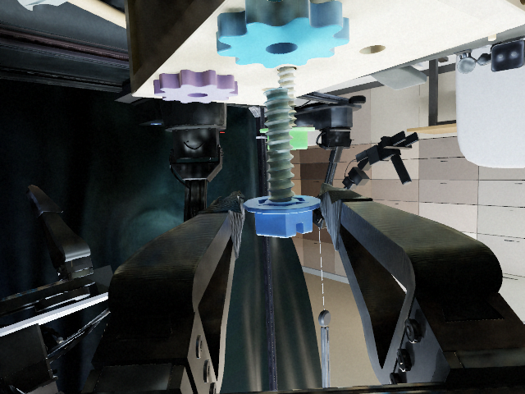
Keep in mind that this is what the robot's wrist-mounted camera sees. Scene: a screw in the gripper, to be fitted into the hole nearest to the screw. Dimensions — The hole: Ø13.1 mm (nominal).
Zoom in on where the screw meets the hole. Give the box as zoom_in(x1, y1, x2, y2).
zoom_in(190, 20, 390, 220)
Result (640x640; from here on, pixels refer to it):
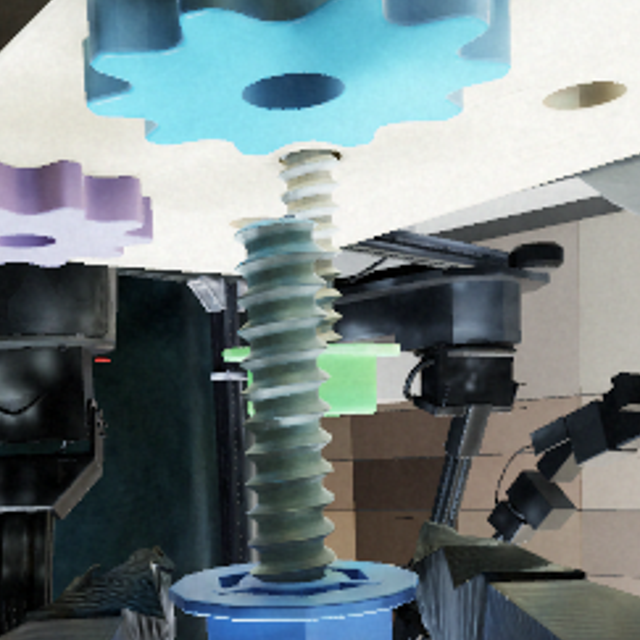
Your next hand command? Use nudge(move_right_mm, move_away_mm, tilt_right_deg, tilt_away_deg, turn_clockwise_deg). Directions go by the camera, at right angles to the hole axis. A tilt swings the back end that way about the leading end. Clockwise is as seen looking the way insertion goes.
nudge(3.1, 2.1, 0, -4, 0)
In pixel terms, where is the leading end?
(274, 223)
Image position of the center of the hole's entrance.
(293, 92)
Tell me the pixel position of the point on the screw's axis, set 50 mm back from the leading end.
(290, 602)
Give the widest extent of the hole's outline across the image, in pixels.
104 px
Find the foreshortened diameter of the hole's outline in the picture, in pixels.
37 px
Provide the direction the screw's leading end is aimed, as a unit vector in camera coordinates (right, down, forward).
[-0.05, -0.98, -0.17]
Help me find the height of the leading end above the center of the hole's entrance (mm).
16.7 mm
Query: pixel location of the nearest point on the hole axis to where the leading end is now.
(298, 225)
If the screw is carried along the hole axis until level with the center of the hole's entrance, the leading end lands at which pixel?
(268, 88)
